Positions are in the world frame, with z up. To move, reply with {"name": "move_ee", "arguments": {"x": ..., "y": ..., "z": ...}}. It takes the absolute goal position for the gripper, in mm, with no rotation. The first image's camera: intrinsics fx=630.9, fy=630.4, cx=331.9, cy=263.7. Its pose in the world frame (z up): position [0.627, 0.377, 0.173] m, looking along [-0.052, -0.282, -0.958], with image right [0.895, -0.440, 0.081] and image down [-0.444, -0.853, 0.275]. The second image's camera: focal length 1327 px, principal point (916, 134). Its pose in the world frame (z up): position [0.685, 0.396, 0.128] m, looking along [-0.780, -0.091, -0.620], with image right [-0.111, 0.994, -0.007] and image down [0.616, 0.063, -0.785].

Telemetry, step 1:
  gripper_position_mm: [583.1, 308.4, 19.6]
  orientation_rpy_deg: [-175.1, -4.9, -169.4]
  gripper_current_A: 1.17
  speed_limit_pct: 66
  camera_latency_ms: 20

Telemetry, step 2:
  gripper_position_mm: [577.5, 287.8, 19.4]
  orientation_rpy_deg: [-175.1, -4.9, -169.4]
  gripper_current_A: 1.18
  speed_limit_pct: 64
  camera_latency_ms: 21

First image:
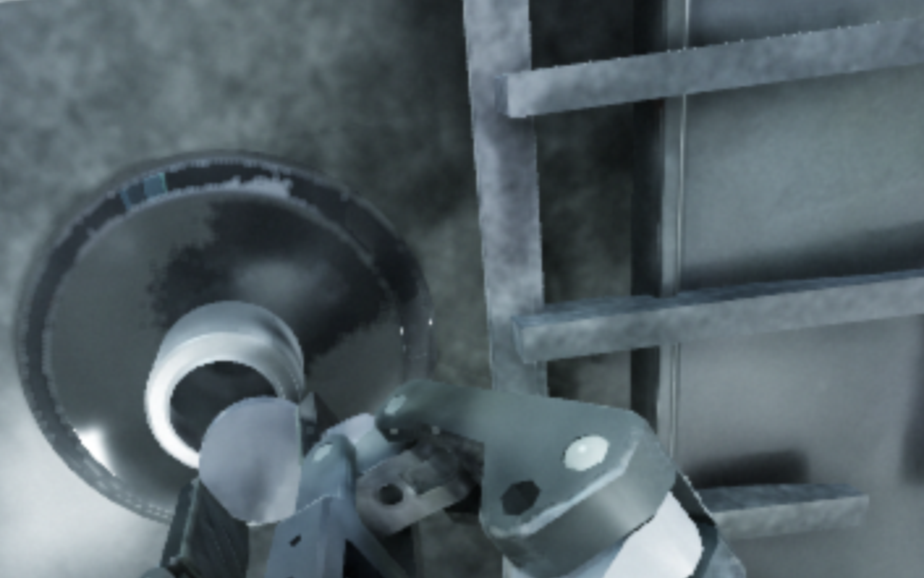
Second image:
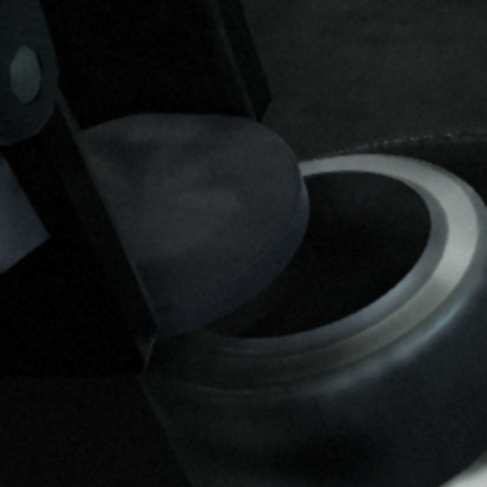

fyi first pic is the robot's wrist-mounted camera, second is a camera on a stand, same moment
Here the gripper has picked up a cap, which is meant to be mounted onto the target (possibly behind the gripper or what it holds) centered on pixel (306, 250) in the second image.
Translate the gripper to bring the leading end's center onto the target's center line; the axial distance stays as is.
{"name": "move_ee", "arguments": {"x": 573.1, "y": 303.2, "z": 19.4}}
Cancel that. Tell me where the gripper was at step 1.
[583.1, 308.4, 19.6]
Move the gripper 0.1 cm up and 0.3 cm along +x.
{"name": "move_ee", "arguments": {"x": 580.5, "y": 287.8, "z": 20.4}}
